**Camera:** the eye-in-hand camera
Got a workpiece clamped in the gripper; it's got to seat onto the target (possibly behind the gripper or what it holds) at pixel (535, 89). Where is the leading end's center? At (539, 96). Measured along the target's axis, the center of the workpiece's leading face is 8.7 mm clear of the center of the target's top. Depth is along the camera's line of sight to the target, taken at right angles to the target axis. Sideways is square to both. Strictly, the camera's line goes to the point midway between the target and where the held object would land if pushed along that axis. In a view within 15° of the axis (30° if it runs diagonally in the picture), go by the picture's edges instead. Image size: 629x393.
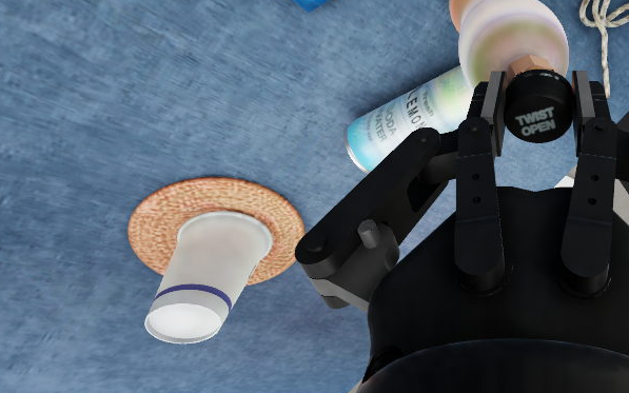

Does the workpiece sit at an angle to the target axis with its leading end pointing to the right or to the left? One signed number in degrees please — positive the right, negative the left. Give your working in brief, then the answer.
Leading end at (539, 96)
10 mm back along its center line: (538, 110)
If it were straight, that would be at (545, 106)
The difference has a component of 7.2 px to the left
At about 2.18 px/mm, that's 7.2 / 2.18 = 3.3 mm
Its tail end leans asin(3.3 / 10) = 19° that way, so its leading end points to the right
So: 19
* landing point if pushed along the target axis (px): (534, 88)
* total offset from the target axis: 0.6 mm
